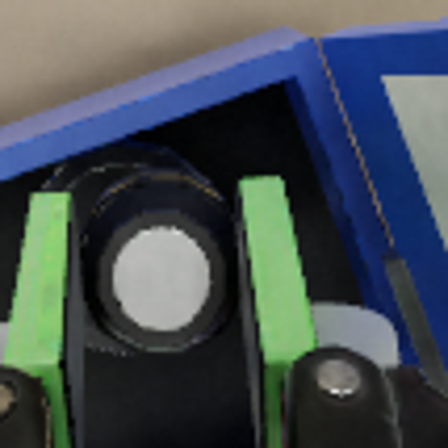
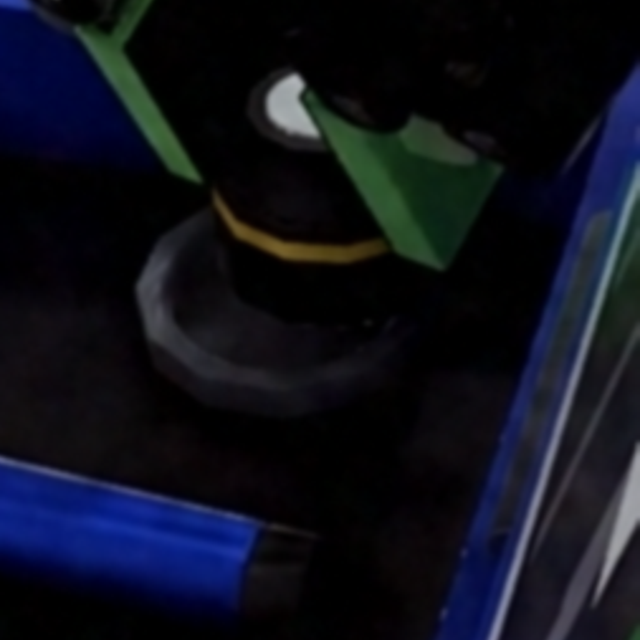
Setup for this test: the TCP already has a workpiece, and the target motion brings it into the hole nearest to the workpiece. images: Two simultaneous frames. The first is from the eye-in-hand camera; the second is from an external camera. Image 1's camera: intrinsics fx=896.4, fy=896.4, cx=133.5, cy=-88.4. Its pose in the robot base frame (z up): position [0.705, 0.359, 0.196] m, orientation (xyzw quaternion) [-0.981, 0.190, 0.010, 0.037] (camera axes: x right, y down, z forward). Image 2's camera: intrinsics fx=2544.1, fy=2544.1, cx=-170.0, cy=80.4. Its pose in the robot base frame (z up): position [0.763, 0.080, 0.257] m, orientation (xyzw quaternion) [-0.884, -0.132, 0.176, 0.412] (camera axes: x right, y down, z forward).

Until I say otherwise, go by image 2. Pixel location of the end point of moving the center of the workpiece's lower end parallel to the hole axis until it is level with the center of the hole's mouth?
[334, 291]
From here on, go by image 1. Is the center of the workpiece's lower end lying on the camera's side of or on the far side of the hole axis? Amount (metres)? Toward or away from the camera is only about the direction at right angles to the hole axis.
Camera's side, 0.0026 m
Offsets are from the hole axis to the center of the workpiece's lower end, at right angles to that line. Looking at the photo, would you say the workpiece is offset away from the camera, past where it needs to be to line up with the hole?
No
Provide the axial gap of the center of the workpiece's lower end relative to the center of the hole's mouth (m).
0.0054 m
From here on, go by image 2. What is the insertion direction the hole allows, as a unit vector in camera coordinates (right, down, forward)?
[0.20, 0.77, 0.60]
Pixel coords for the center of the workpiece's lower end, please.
[331, 260]
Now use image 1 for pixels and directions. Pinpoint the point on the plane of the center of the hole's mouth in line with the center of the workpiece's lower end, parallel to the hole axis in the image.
[161, 238]
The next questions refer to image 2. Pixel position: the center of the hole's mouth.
[283, 281]
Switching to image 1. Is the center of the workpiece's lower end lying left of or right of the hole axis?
Right
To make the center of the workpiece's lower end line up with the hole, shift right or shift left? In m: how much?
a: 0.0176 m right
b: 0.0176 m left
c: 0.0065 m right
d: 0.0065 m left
d
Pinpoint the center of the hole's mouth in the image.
[126, 249]
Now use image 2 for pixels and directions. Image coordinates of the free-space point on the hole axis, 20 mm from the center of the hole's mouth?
[268, 166]
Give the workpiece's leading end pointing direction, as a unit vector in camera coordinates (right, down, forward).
[0.13, 0.83, 0.55]
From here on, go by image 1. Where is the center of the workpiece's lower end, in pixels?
[161, 247]
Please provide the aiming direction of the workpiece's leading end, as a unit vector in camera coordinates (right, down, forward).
[0.03, 0.17, 0.98]
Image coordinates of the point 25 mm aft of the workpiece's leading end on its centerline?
[161, 279]
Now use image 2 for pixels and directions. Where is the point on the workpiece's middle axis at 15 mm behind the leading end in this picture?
[328, 166]
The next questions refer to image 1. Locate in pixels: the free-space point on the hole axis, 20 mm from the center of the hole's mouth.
[121, 286]
